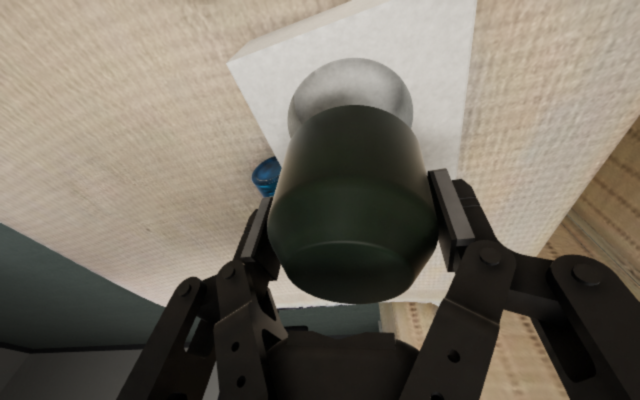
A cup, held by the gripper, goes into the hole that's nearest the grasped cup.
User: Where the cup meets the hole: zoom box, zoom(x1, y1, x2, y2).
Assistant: zoom(170, 20, 510, 360)
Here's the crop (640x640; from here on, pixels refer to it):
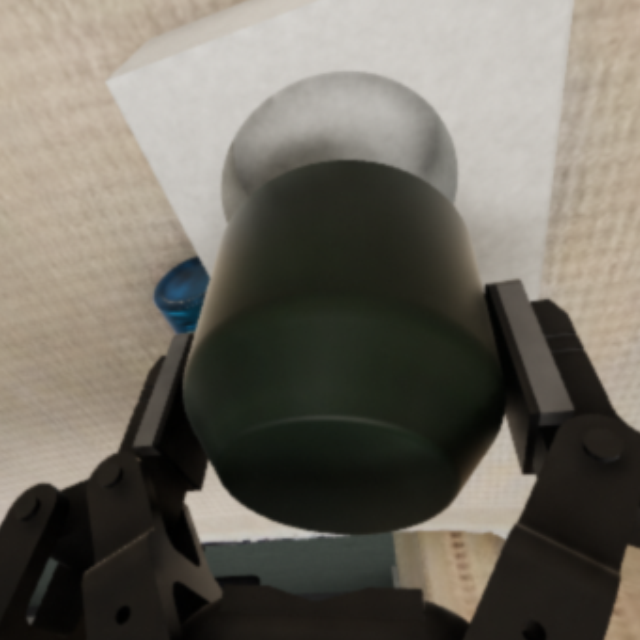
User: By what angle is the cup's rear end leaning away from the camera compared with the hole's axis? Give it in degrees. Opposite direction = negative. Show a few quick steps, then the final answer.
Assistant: Leading end at [340, 283]
50 mm back along its center line: [335, 419]
If it were straight, that would be at [351, 422]
The difference has a component of 2.9 px nearer to the camera
At about 2.52 px/mm, that's 2.9 / 2.52 = 1.2 mm
Its rear end leans asin(1.2 / 50) = 1° that way, so its leading end points further from the camera
Final answer: -1
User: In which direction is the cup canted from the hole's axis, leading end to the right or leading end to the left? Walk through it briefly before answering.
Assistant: Leading end at [340, 283]
50 mm back along its center line: [335, 419]
If it were straight, that would be at [351, 422]
The difference has a component of 15.5 px to the left
At about 4.46 px/mm, that's 15.5 / 4.46 = 3.5 mm
Its rear end leans asin(3.5 / 50) = 4° that way, so its leading end points to the right
Final answer: right
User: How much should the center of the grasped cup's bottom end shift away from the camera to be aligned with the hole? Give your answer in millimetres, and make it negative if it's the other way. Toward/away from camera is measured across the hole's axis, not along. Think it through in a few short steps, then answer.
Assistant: Leading end at [340, 283], hole at [336, 202]
Gap along the axis ≈ 30.0 mm
Pushed straight in, it lands at [336, 230]
Its miss has a component of 28.2 px further from the camera
Scale that way ≈ 2.6 px/mm
Offset = 28.2 / 2.6 = 10.8 mm
Final answer: -10.8
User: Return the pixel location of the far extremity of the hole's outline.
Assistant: [343, 291]
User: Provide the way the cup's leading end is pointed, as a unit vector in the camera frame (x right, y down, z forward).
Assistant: [0.11, -0.70, 0.70]
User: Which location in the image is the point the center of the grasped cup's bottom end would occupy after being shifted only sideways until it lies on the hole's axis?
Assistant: [341, 253]
